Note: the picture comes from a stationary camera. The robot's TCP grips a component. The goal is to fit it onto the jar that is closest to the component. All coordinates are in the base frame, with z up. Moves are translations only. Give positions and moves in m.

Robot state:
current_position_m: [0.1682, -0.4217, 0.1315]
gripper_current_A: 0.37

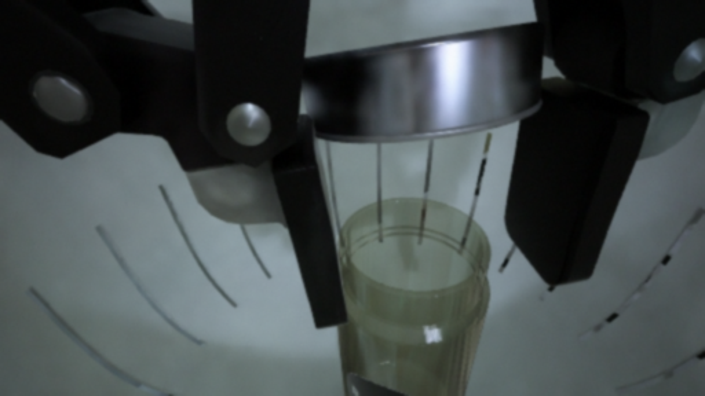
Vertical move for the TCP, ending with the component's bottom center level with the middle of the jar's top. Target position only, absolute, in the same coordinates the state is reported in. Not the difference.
[0.1682, -0.4217, 0.0980]
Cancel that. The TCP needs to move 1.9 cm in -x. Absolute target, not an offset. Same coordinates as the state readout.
[0.1492, -0.4217, 0.1315]
